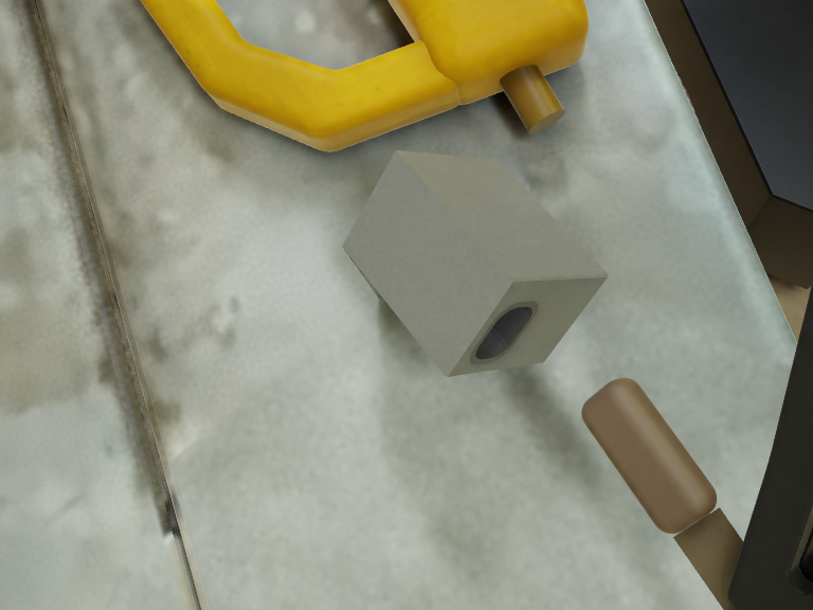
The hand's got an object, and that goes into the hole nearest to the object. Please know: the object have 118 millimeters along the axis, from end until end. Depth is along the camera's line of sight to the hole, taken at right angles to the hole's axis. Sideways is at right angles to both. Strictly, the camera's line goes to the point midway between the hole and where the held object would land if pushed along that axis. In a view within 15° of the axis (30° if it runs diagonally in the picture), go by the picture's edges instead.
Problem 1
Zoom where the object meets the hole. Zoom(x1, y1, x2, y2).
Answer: zoom(323, 120, 813, 610)
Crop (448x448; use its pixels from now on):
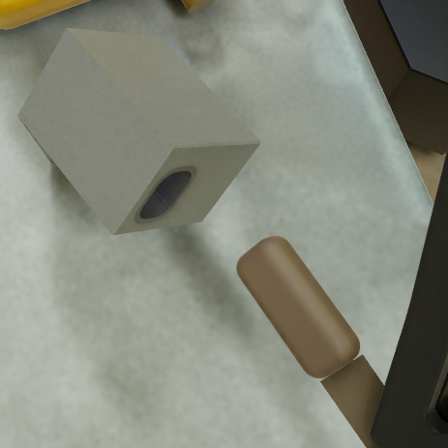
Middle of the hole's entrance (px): (165, 195)
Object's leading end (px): (254, 246)
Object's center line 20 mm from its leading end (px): (305, 318)
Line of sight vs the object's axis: 83°
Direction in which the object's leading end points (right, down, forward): [-0.52, -0.80, 0.30]
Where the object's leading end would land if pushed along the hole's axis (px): (193, 178)
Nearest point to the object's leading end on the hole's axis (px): (225, 264)
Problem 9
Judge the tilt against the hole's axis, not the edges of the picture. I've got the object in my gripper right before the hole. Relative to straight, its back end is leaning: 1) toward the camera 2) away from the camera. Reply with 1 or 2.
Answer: 2
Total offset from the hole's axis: 8.5 mm
